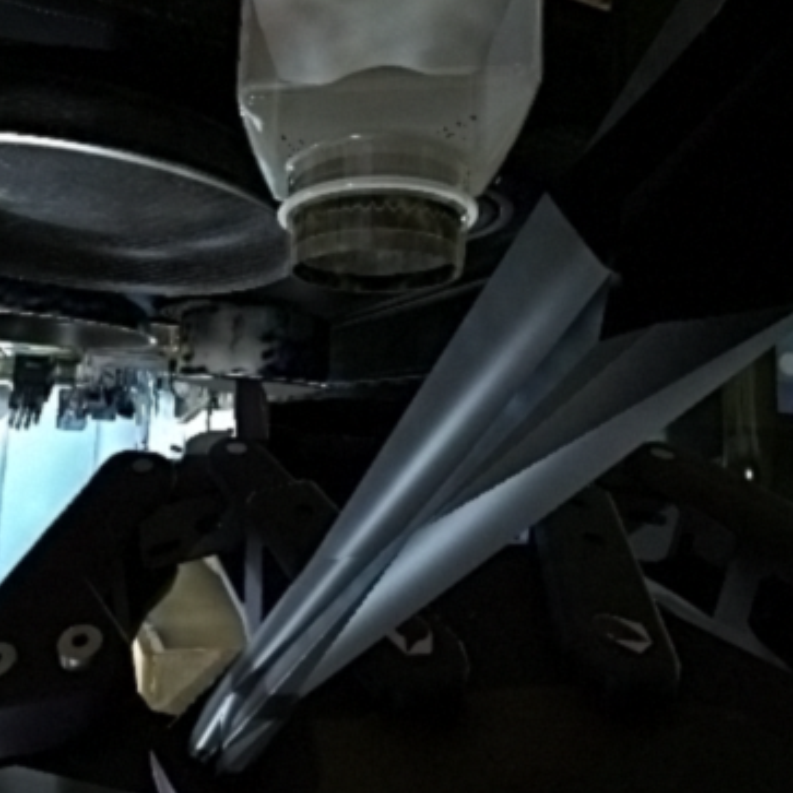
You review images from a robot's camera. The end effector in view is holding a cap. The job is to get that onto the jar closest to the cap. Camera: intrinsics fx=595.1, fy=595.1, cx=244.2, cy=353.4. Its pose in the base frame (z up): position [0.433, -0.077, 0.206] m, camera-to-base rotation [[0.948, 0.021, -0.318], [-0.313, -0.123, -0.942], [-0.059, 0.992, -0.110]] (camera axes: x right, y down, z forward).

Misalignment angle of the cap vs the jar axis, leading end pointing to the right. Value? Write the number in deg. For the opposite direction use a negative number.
-0.9
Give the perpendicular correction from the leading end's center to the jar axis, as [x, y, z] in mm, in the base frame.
[-1.1, -15.2, 0.0]
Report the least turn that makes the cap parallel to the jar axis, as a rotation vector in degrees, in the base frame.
[-12, 0, 0]
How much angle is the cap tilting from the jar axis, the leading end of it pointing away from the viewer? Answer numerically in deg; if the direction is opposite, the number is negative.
-11.8
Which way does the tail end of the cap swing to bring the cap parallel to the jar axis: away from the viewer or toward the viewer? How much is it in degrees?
Toward, 11.8°
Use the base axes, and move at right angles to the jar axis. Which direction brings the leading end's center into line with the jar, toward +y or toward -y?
-y
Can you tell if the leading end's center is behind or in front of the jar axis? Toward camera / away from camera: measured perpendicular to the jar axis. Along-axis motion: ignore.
In front
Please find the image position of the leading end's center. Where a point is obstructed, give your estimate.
[364, 414]
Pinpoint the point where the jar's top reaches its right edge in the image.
[463, 274]
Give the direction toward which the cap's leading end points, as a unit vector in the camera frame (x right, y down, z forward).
[0.00, -1.00, -0.09]
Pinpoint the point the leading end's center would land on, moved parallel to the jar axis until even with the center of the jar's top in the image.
[370, 259]
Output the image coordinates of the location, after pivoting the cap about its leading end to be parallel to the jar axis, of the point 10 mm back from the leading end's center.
[363, 454]
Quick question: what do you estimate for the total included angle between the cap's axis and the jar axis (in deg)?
11.9°
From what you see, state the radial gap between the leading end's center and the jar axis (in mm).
15.2 mm
